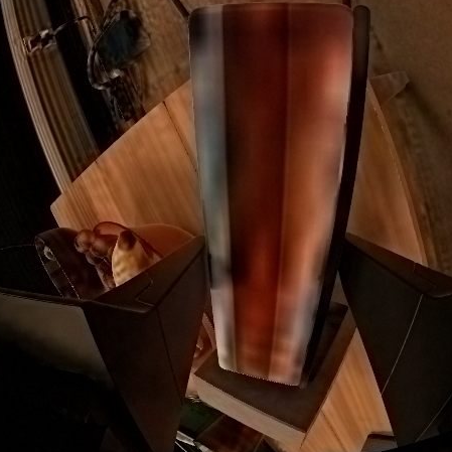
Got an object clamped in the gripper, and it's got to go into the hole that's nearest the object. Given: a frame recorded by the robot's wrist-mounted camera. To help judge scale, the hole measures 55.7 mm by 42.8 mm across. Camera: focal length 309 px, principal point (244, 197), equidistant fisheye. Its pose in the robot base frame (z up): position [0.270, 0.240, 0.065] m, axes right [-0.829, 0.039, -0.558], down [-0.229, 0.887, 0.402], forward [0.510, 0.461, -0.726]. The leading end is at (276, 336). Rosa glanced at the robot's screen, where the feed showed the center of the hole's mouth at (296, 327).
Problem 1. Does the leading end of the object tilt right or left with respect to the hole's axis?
left

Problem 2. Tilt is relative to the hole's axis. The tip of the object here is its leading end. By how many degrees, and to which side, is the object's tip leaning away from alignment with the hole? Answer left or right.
2 degrees, left

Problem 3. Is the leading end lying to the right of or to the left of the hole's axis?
left

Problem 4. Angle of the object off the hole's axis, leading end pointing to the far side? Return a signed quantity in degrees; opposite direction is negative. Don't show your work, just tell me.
1

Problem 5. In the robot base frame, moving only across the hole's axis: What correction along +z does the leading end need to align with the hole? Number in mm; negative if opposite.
-16

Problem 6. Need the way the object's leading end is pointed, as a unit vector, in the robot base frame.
[0.03, 1.00, 0.00]

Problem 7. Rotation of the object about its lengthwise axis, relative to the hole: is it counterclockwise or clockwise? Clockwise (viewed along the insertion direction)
counterclockwise

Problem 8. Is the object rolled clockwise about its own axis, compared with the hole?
no

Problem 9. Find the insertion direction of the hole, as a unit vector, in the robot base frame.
[0.00, 1.00, 0.00]

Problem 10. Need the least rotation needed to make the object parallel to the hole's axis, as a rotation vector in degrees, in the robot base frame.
[0, 0, 2]

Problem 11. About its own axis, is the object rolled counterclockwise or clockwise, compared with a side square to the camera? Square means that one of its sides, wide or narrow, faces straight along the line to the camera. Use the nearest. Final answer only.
clockwise

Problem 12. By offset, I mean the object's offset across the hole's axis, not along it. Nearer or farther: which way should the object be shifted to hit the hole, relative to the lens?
Farther

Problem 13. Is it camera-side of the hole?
Yes.
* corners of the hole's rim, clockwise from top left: (284, 284), (349, 306), (311, 382), (234, 348)
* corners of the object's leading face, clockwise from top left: (253, 292), (322, 305), (305, 389), (220, 369)
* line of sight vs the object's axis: 36°
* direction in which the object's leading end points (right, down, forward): [0.01, 0.88, 0.48]
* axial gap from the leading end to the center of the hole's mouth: 8 mm
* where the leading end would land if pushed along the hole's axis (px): (275, 345)
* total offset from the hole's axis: 16 mm
